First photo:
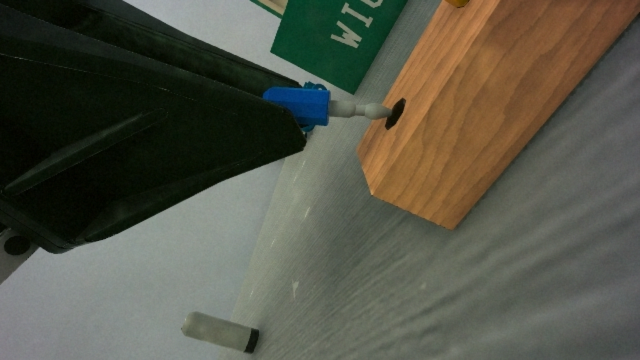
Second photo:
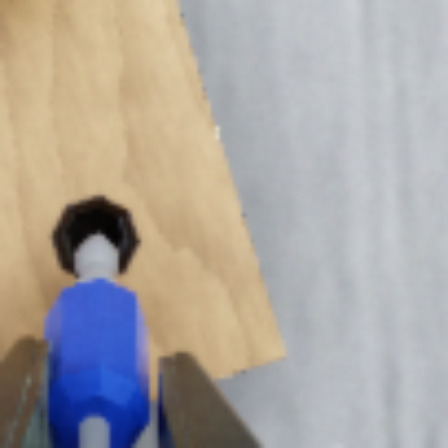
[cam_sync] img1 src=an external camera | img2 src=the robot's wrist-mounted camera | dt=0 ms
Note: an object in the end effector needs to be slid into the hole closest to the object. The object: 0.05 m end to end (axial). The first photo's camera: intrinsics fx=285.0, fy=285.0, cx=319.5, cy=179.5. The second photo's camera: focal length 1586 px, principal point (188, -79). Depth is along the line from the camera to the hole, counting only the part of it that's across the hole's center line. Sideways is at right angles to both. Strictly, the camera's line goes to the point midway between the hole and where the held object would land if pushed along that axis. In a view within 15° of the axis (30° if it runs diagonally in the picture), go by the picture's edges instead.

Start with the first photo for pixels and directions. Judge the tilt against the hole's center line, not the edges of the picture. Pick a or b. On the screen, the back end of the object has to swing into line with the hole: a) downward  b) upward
b
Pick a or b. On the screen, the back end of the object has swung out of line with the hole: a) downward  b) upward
a
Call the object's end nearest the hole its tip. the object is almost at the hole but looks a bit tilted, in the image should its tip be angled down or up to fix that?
its tip should be angled down.
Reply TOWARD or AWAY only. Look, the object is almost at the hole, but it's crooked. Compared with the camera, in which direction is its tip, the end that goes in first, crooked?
TOWARD
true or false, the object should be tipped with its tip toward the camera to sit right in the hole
false
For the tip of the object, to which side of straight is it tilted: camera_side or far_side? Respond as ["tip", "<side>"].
["tip", "camera_side"]
